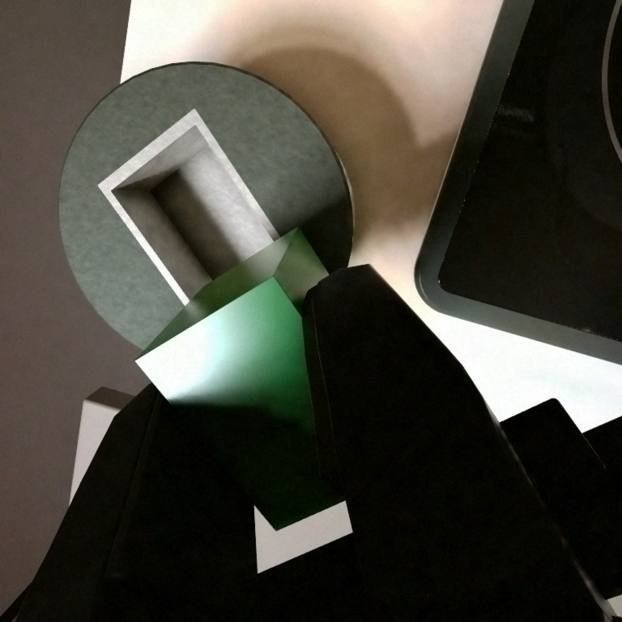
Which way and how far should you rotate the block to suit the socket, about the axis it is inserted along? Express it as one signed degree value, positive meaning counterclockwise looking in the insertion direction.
+1.5°
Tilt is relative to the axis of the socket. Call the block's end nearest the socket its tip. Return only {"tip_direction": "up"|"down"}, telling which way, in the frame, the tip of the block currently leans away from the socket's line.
{"tip_direction": "up"}
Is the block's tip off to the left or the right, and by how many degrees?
The left, 1.9°
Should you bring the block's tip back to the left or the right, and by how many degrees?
The right, 1.9°
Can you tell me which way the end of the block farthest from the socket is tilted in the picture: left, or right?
Right
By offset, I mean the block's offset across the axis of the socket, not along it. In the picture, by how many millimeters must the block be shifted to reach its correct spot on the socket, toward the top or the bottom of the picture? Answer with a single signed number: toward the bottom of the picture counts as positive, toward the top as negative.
-21 mm
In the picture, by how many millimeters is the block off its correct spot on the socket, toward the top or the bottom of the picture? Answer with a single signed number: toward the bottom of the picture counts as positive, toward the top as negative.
+21 mm
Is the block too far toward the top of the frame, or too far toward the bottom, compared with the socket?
Too far toward the bottom
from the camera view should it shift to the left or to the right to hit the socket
to the left
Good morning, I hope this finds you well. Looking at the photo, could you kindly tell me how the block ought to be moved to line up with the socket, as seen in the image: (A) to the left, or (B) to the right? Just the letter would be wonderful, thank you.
A
